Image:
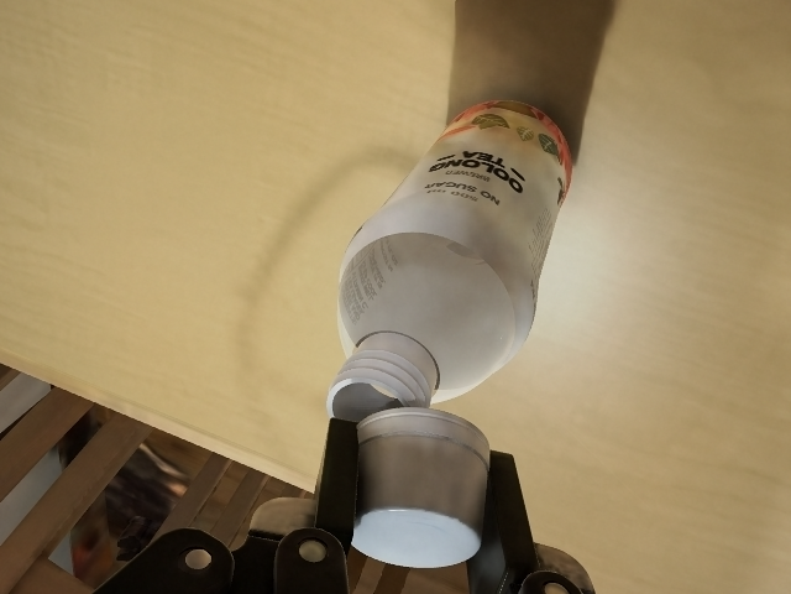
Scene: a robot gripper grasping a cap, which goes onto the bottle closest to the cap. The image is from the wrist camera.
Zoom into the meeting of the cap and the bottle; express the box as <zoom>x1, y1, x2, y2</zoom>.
<zoom>280, 174, 700, 594</zoom>
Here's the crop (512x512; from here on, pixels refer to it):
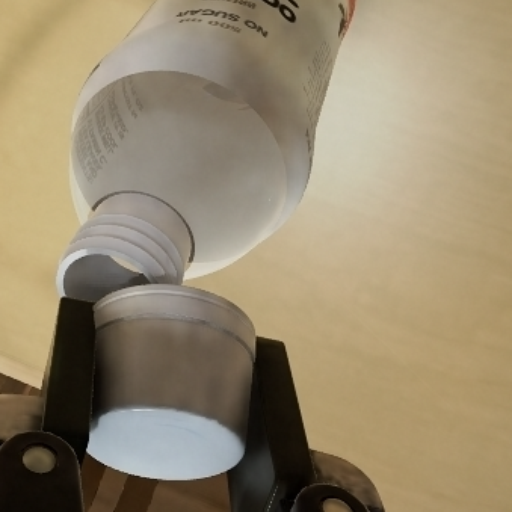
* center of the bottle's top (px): (109, 295)
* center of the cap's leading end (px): (170, 331)
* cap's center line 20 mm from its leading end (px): (162, 430)
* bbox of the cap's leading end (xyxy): [86, 282, 255, 373]
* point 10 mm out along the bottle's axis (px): (93, 326)
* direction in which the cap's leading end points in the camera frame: [0.10, -0.72, 0.68]
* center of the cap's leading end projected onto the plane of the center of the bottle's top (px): (187, 289)

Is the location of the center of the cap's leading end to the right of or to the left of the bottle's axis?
right

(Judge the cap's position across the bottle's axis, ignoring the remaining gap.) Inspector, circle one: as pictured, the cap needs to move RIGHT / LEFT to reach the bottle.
Left

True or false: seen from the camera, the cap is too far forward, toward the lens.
True

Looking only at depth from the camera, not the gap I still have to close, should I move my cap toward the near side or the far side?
Toward the far side.

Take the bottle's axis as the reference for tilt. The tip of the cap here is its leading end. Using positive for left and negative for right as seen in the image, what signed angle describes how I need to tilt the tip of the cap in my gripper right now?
-16°

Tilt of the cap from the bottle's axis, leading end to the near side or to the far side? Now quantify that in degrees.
near side, 11 deg

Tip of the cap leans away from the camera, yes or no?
No
